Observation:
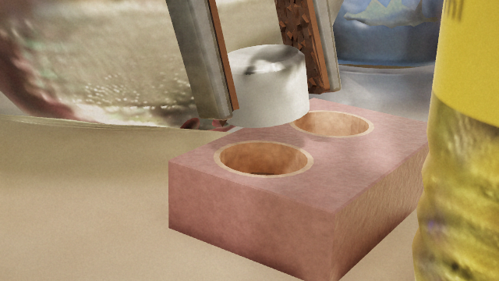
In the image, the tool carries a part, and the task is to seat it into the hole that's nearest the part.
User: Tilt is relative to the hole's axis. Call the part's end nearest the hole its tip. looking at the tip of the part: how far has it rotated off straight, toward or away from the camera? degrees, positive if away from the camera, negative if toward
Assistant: +3°

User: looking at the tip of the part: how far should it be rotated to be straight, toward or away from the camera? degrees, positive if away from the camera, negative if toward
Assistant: -3°

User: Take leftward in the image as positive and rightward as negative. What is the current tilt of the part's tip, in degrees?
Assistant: -9°

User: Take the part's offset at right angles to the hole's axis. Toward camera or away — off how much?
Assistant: 3 mm away from the camera.
